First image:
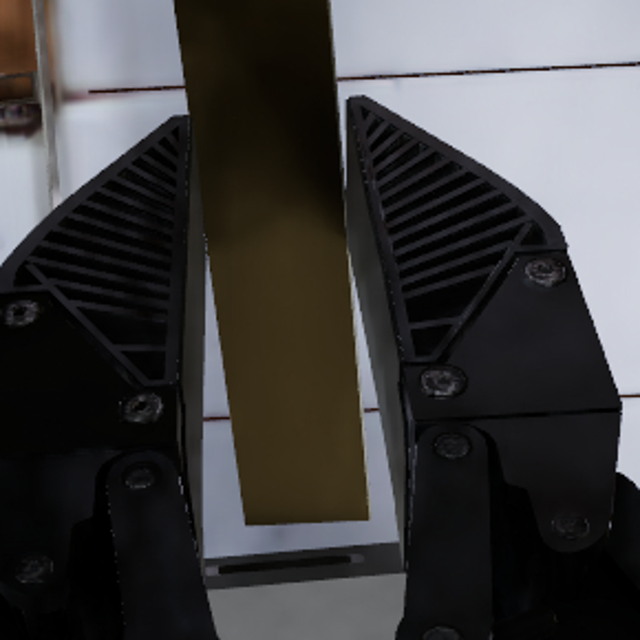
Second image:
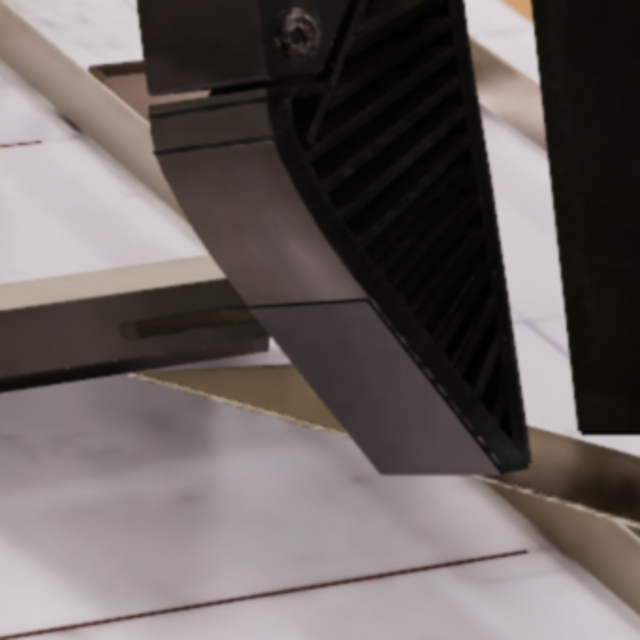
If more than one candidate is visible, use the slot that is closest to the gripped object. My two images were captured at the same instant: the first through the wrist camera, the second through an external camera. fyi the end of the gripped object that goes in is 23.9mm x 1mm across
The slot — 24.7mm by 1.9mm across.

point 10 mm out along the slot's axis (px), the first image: [281, 526]
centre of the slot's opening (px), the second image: [225, 316]
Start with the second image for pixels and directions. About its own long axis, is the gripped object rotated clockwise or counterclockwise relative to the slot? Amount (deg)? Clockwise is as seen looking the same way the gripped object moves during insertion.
clockwise, 5°
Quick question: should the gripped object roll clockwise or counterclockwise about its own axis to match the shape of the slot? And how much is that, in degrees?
counterclockwise, 5°
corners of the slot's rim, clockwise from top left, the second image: [135, 322], [310, 296], [312, 311], [137, 337]
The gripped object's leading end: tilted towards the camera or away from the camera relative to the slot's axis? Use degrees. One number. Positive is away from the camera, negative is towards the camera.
-3
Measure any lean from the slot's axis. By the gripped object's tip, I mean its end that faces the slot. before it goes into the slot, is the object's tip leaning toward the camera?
yes
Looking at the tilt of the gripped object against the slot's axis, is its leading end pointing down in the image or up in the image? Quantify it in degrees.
up, 7°
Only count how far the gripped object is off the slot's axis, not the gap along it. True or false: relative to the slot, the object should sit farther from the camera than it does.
True
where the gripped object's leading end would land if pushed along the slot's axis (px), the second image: [194, 370]
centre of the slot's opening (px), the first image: [285, 564]
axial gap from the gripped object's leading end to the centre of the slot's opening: 4.4 mm
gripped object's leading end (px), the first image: [308, 522]
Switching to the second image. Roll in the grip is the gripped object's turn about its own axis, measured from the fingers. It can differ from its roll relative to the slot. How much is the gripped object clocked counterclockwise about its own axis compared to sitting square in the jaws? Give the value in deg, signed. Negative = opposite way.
-5
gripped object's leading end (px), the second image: [212, 370]
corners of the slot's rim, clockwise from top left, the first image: [218, 566], [351, 554], [351, 562], [218, 574]
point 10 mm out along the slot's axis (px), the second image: [266, 317]
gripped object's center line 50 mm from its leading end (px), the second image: [449, 439]
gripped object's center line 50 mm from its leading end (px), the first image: [282, 285]
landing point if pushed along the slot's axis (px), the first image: [309, 538]
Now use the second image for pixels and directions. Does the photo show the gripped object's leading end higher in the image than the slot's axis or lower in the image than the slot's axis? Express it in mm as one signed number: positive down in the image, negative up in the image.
+6.6
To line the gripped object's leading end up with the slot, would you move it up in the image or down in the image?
up
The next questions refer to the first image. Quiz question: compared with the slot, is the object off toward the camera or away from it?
Away from it
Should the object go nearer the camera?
Yes
